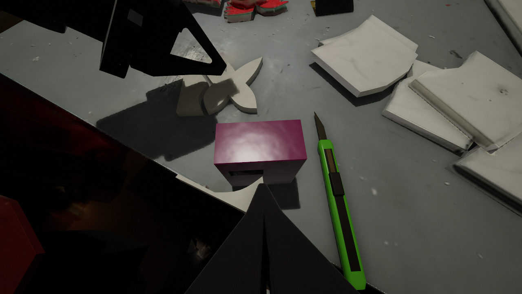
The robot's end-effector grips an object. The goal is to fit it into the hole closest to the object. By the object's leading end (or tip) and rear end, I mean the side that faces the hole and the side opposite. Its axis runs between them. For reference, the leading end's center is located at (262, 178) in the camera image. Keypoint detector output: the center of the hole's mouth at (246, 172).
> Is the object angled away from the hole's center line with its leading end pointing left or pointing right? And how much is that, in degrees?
right, 28°
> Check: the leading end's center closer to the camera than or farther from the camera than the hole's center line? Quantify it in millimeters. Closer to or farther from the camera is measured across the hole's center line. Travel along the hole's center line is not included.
Unclear from this view: probably between 10.0 mm closer and 2.0 mm farther. A closer look or another angle would help.
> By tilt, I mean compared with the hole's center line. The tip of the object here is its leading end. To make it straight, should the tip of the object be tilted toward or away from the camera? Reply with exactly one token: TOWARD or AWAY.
TOWARD
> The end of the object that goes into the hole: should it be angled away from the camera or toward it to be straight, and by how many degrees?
Toward the camera, 4°
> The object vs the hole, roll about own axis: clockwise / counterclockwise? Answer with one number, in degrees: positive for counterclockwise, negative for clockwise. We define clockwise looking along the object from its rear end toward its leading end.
+1
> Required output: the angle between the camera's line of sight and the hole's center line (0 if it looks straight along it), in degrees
74°
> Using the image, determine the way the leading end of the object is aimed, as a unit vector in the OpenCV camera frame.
[0.42, -0.80, 0.44]
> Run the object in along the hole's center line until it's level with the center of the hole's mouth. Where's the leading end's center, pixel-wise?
(262, 170)
